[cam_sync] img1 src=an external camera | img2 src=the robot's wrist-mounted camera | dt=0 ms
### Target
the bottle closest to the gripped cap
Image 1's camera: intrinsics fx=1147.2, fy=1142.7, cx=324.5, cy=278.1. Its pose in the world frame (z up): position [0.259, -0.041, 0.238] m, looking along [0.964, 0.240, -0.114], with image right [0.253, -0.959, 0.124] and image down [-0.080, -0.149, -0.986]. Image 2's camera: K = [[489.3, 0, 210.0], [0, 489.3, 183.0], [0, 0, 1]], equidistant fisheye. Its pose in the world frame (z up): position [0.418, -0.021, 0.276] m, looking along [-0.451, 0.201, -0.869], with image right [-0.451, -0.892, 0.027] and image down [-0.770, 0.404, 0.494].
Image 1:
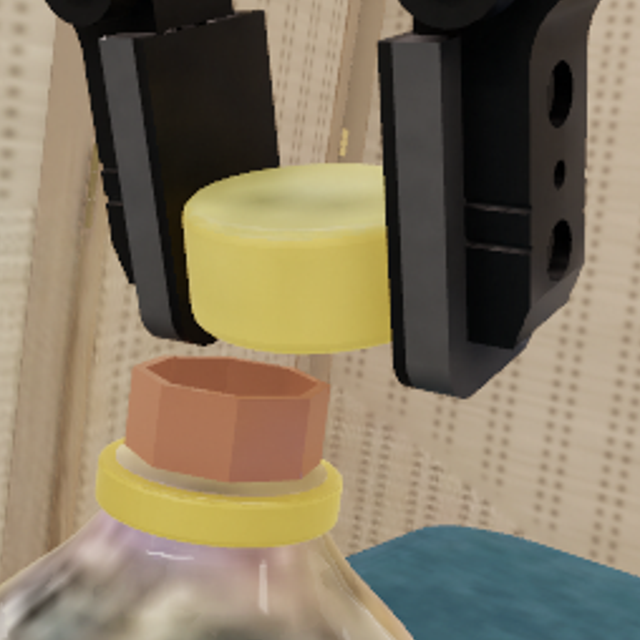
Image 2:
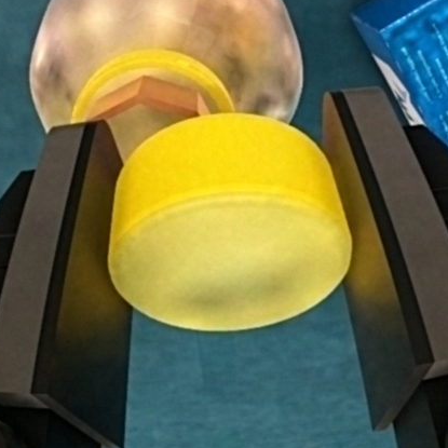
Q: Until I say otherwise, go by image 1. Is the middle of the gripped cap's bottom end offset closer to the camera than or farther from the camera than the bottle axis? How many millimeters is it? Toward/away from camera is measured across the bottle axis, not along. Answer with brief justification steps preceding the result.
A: Image 1: leading end at (320, 307), bottle at (232, 375)
Image 2: leading end at (224, 194), bottle at (147, 167)
Let g be the gap along the axis, d the offset away from image 1's camera, and s the offset to the right in image 1
s ≈ 9.3 mm
In image 1 it looks 8.9 mm out along the axis: 0.98 g + 0.21 d - 0.01 s = 8.9
In image 2 it looks 10.9 mm across the axis (right is positive): -0.83 d + 0.57 s = 10.9
Solving: g = 10.6 mm, d = -6.7 mm
Answer: Closer, 6.7 mm
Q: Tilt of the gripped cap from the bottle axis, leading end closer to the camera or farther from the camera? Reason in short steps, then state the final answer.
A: If it were straight, the gripped cap would be seen about 82° from end-on
It's seen about 69° from end-on
Its rear end leans 82 - 69 = 13° closer to the camera, so its leading end points farther from the camera
Answer: Farther
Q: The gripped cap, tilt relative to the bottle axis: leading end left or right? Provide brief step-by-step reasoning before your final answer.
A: Leading end at (320, 307)
10 mm back along its center line: (315, 224)
If it were straight, that would be at (331, 221)
The difference has a component of 15.8 px left
At about 8.83 px/mm, that's 15.8 / 8.83 = 1.8 mm
Its rear end leans asin(1.8 / 10) = 10° that way, so its leading end points right
Answer: Right
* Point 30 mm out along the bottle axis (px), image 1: (261, 130)
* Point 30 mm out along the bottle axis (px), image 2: (124, 300)
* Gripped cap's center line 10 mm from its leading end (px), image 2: (230, 254)
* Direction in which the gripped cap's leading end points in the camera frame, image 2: [-0.05, -0.72, 0.69]
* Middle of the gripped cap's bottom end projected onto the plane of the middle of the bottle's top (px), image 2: (221, 158)
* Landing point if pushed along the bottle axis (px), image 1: (309, 396)
